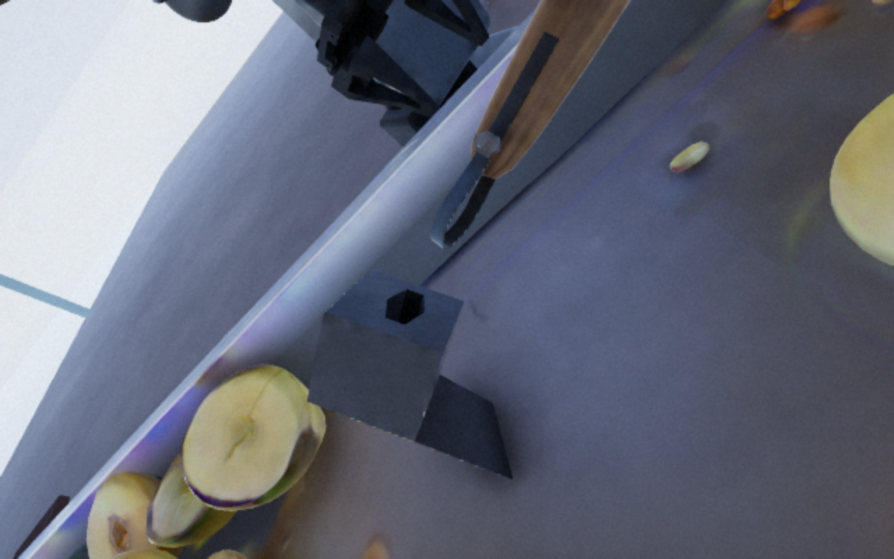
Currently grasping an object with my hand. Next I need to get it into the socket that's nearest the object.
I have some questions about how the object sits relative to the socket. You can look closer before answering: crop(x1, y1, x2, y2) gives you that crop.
crop(270, 0, 760, 490)
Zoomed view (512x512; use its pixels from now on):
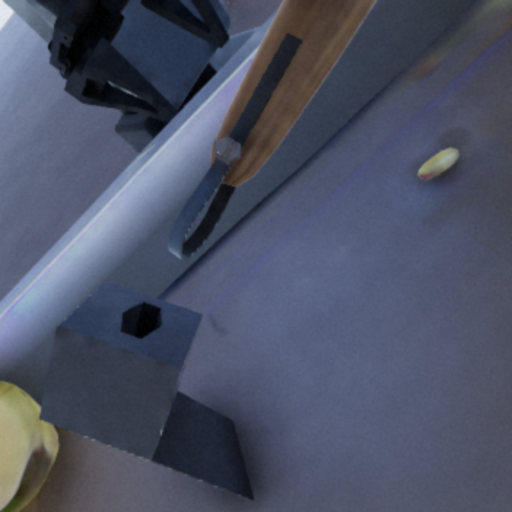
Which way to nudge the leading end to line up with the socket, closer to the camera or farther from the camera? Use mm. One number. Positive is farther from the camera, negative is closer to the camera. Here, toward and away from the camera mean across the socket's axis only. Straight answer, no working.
8
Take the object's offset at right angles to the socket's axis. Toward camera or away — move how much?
8 mm away from the camera.
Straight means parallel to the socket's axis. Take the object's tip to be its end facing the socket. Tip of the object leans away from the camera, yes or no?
No
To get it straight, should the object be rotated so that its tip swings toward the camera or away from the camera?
Away from the camera
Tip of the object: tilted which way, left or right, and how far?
14° to the left
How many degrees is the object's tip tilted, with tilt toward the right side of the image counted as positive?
-14°
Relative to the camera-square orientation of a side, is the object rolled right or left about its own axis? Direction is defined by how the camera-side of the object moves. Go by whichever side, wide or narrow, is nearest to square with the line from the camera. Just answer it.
left
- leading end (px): (177, 255)
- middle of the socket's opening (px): (142, 318)
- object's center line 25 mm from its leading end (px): (226, 173)
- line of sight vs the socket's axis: 63 deg
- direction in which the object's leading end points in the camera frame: [-0.50, 0.82, 0.28]
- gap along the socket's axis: 26 mm
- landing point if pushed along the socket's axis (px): (154, 336)
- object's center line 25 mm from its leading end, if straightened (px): (204, 164)
